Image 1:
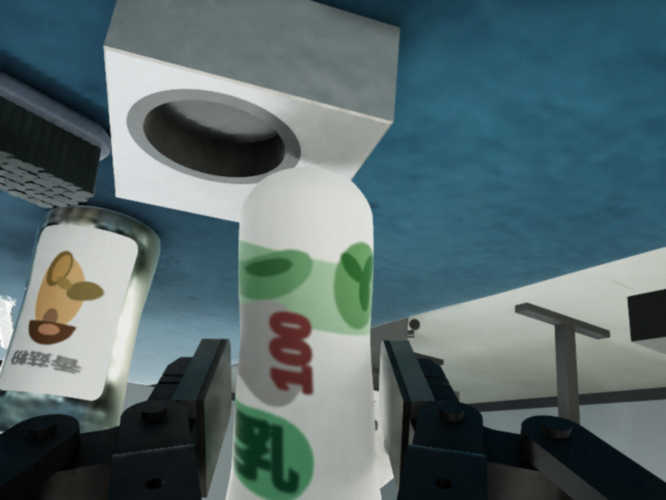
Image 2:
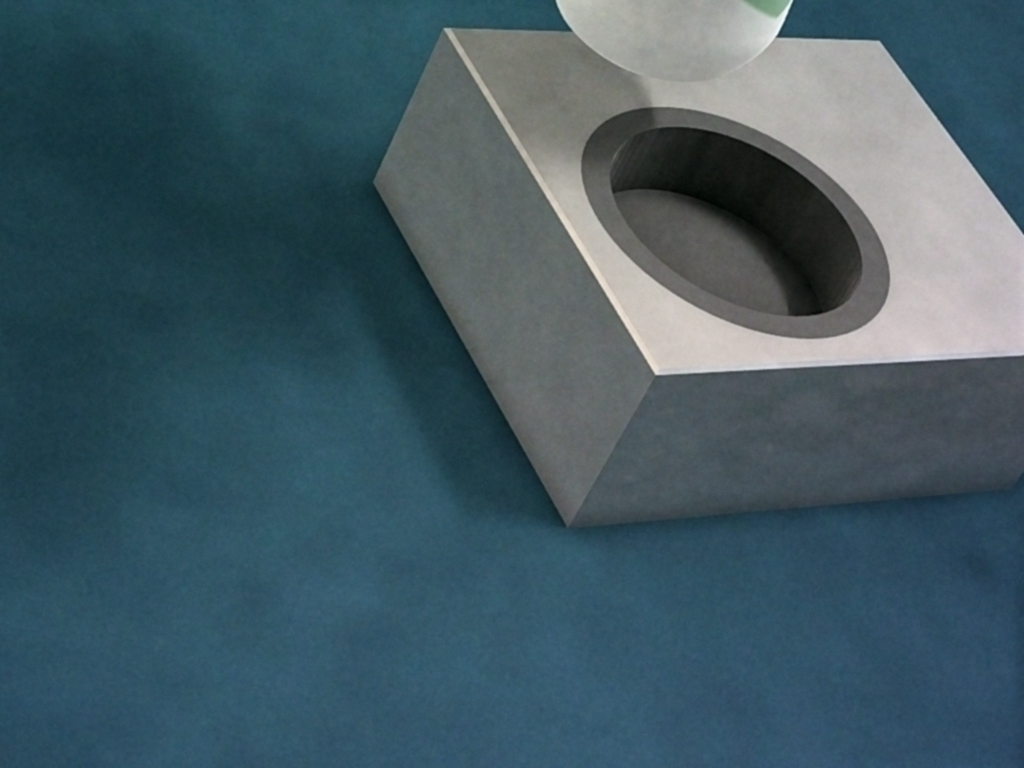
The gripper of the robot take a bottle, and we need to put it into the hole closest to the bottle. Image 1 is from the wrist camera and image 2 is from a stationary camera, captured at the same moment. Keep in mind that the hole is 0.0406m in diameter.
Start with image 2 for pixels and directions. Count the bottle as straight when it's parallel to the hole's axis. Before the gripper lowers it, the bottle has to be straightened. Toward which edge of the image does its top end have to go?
Right
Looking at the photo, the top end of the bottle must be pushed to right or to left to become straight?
right
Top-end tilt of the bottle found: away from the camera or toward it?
The top end is tilted 3° away from the camera.
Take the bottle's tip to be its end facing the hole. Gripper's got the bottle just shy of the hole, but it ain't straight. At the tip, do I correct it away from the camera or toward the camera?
Away
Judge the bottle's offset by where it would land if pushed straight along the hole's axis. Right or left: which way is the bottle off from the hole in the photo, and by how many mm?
Left, 24.8 mm
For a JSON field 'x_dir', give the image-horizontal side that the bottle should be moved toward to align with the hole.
right
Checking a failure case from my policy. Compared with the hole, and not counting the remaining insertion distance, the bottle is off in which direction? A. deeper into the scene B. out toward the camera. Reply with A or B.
A
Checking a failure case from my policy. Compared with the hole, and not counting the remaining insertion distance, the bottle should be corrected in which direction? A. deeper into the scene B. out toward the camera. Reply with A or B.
B
